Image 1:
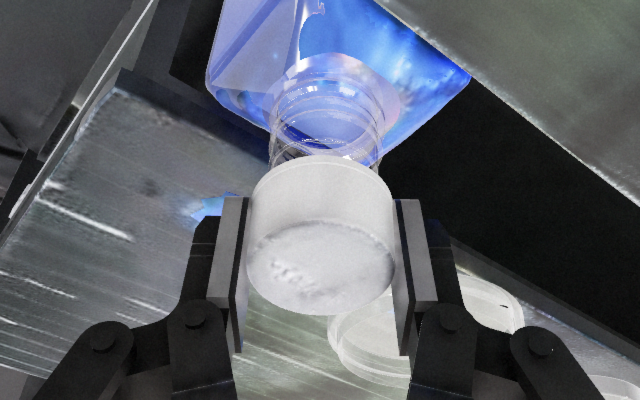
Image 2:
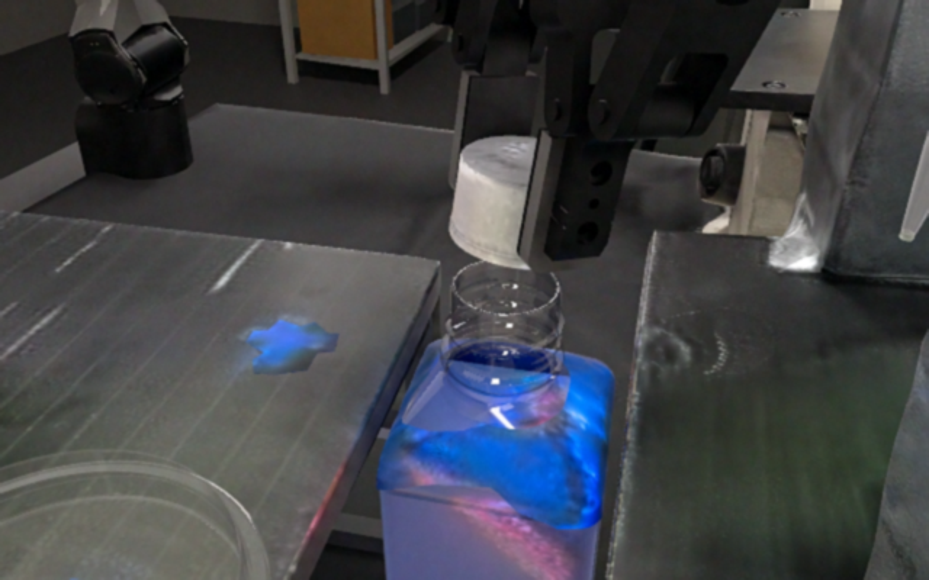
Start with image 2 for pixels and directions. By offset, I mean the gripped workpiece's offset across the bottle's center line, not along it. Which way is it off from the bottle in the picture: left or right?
Right
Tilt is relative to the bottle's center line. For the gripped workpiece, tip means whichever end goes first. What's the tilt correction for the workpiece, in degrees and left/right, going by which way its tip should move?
6° right
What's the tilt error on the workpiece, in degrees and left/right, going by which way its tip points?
6° left
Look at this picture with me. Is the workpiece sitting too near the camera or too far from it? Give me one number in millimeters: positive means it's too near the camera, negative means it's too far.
-2 mm
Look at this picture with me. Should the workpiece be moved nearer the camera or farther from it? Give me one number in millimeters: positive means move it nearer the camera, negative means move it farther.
+2 mm
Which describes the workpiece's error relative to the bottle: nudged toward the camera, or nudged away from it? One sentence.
It's nudged away from the camera.
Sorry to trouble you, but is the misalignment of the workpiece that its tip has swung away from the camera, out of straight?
No
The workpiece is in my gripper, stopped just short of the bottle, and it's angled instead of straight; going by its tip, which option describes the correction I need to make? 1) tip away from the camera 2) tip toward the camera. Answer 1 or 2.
1
